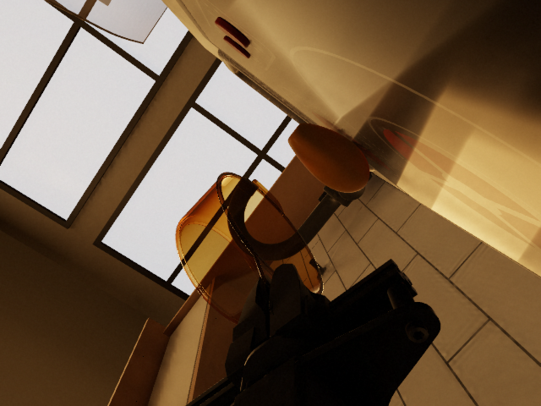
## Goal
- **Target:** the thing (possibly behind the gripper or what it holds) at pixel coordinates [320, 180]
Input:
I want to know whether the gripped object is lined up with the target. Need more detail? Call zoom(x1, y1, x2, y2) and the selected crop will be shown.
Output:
zoom(170, 140, 390, 360)
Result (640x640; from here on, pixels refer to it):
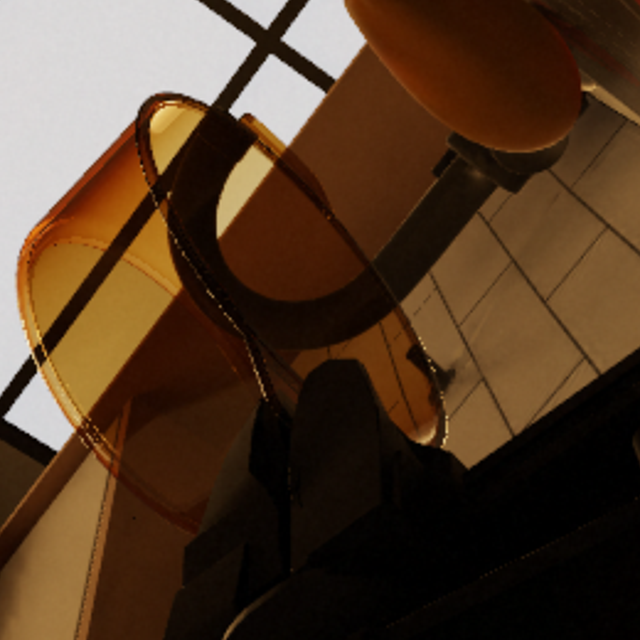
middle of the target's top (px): (438, 117)
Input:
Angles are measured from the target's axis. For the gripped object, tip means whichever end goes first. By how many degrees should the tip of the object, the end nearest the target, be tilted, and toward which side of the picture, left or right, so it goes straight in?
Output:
12.7° to the left
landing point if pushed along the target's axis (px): (424, 106)
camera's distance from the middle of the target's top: 21.0 cm
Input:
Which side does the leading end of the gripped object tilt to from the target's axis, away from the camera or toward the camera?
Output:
toward
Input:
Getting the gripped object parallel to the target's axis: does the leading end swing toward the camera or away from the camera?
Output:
away
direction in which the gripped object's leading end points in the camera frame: [0.74, -0.62, -0.26]
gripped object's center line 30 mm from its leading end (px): (189, 356)
